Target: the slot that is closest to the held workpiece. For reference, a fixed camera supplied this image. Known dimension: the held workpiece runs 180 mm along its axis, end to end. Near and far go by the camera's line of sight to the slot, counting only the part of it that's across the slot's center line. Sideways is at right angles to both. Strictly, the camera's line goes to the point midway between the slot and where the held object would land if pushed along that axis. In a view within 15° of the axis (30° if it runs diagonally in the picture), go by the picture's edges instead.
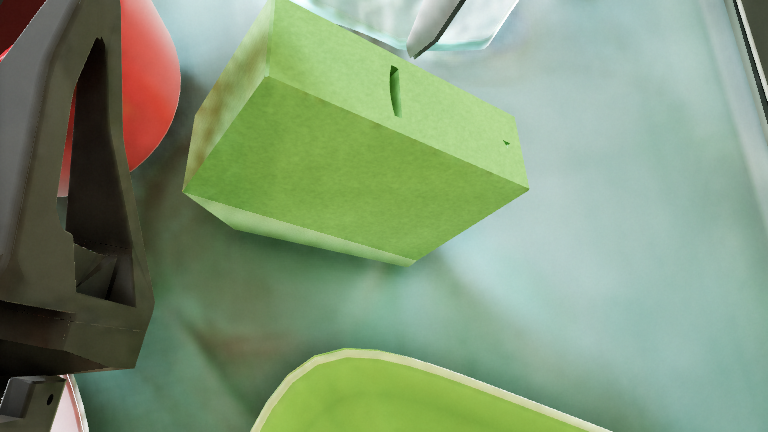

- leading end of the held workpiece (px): (409, 49)
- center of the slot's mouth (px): (395, 90)
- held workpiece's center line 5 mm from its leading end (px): (421, 31)
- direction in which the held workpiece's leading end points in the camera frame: [-0.44, 0.52, 0.73]
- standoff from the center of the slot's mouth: 13.5 mm
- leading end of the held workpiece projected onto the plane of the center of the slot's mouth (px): (373, 87)
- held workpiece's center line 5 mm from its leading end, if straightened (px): (424, 33)
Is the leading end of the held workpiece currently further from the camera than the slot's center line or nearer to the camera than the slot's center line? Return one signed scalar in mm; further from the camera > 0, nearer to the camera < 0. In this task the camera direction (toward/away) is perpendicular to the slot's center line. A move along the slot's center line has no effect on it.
-5.3
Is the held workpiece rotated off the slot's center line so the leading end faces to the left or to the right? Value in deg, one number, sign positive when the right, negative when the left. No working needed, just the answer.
+9
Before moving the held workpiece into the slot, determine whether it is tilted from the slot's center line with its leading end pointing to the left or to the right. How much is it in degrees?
right, 9 deg
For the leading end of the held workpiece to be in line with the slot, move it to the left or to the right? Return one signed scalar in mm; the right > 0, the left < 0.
+4.0
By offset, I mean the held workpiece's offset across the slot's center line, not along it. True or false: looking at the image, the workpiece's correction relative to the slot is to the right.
True
